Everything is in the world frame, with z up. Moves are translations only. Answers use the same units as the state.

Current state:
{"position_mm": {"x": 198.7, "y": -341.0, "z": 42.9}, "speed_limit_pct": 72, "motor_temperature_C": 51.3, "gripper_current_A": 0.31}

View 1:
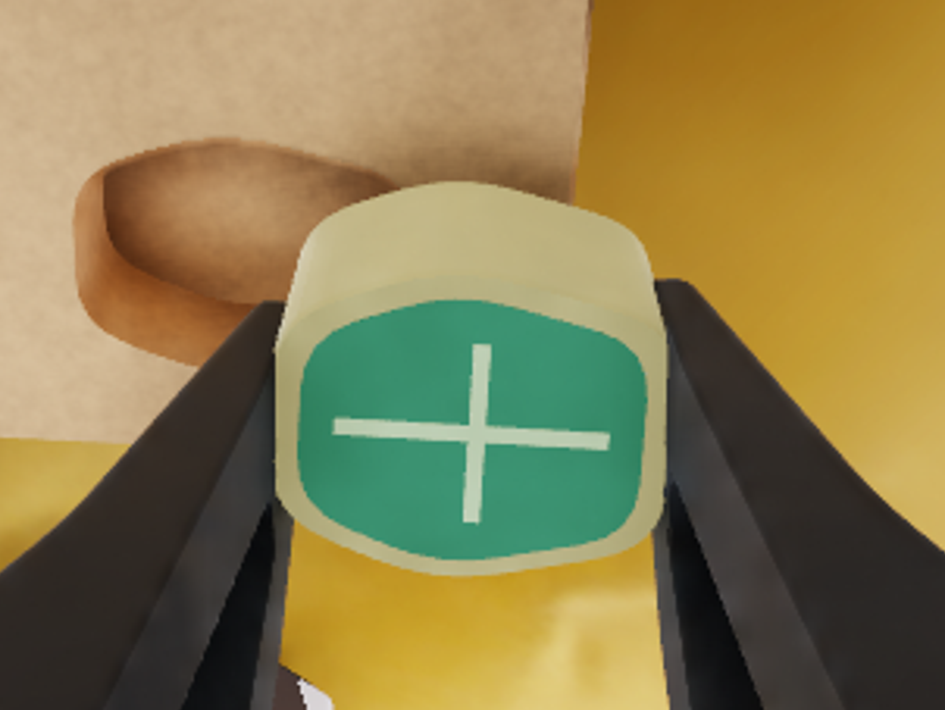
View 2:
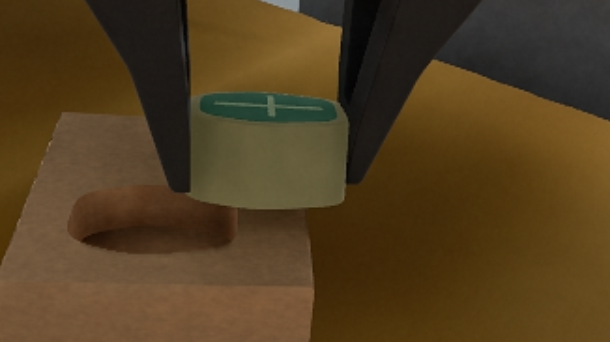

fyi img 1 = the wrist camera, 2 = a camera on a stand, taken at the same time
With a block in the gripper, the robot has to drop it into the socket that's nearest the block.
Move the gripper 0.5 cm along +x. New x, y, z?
{"x": 203.7, "y": -341.0, "z": 42.9}
